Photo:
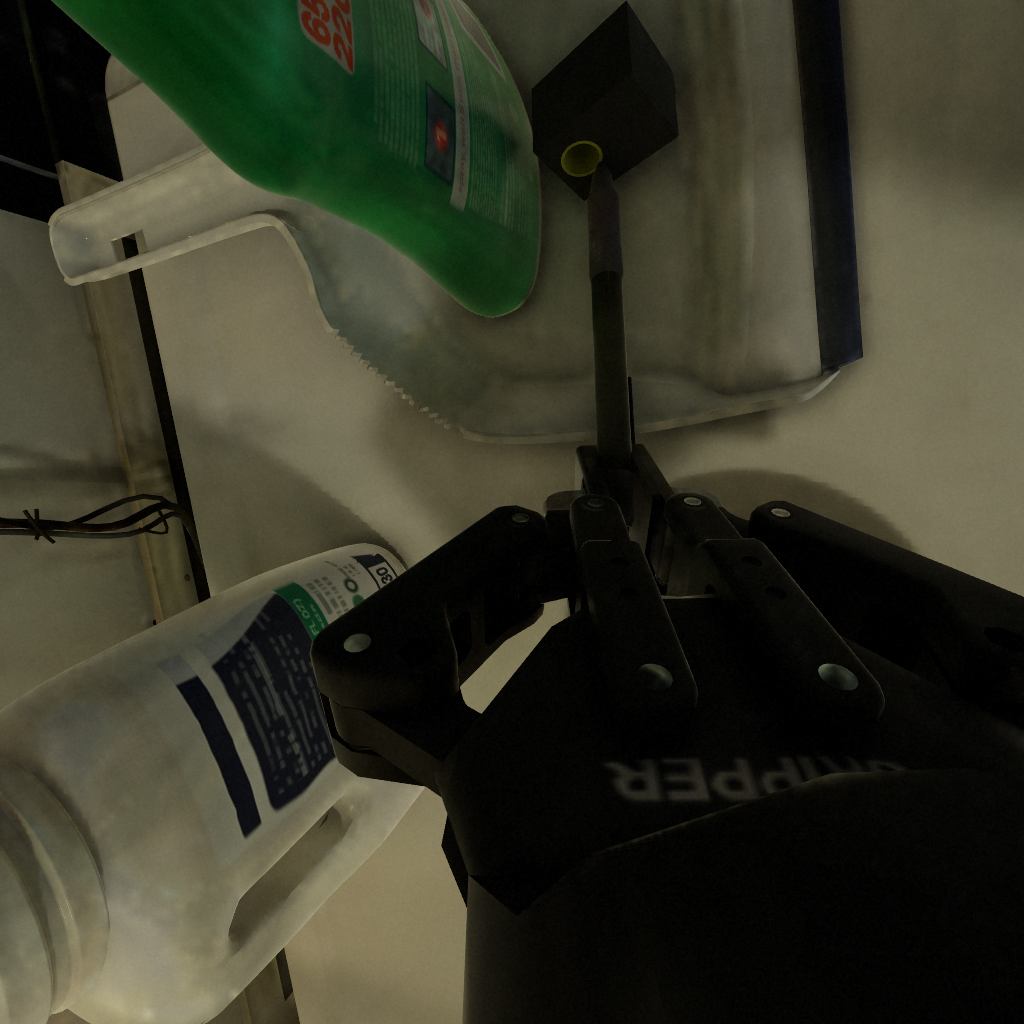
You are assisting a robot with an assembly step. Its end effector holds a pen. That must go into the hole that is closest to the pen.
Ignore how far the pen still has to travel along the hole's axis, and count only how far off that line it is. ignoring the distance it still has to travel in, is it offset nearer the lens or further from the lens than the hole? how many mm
further from the lens, 2 mm

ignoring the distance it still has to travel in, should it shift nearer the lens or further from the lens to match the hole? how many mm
nearer the lens, 2 mm

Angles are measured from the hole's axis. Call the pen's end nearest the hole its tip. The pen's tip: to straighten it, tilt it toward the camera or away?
Toward, by 2°.

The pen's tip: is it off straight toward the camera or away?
Away, by 2°.

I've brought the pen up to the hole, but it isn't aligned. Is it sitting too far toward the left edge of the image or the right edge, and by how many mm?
The right edge, 7 mm

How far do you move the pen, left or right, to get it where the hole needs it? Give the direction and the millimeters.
7 mm left
